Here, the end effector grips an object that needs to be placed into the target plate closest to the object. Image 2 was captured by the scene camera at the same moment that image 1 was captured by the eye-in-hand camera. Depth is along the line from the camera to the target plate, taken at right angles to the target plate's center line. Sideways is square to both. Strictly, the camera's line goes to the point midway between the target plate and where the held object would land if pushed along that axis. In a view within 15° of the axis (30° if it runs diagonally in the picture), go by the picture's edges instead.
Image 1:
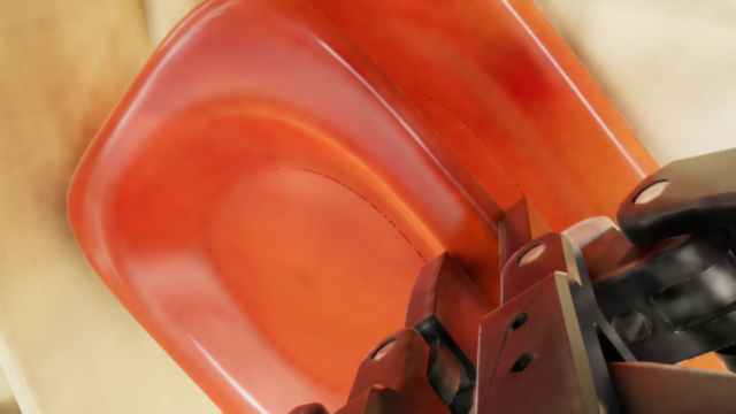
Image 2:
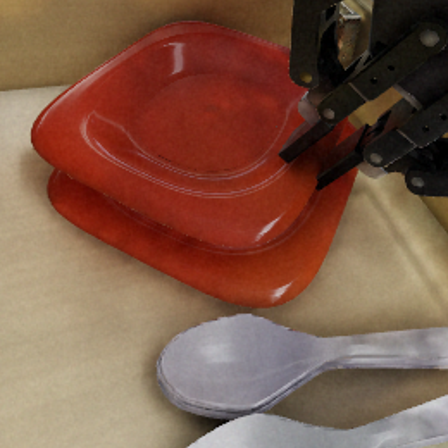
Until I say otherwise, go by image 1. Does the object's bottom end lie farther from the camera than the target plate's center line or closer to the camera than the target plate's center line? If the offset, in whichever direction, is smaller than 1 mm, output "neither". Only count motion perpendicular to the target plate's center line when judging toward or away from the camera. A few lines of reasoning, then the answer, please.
Image 1: leading end at (327, 289), target plate at (386, 241)
Image 2: leading end at (210, 117), target plate at (223, 149)
Let g be the gap along the axis, d the offset away from image 1's camera, and s the offset downward in image 1
s ≈ -1.9 mm
In image 1 it looks 21.8 mm out along the axis: 0.73 g + 0.68 d = 21.8
In image 2 it looks -9.1 mm across the axis (right is positive): -0.95 d - 0.31 s = -9.1
Solving: g = 20.4 mm, d = 10.2 mm
=> Farther

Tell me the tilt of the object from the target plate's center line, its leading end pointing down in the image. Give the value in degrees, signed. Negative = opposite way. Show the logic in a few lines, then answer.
Leading end at (327, 289)
10 mm back along its center line: (308, 311)
If it were straight, that would be at (306, 309)
The difference has a component of 2.7 px down in the image
At about 3.59 px/mm, that's 2.7 / 3.59 = 0.8 mm
Its rear end leans asin(0.8 / 10) = 5° that way, so its leading end points up in the image
=> -5
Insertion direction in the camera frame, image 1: [0.54, -0.48, 0.69]
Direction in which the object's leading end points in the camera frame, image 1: [0.49, -0.54, 0.69]
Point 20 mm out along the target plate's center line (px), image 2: (225, 124)
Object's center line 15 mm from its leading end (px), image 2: (210, 98)
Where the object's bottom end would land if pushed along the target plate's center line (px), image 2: (209, 143)
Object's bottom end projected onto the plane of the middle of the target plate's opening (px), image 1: (365, 252)

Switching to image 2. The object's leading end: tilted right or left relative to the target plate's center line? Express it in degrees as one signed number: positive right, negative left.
+2
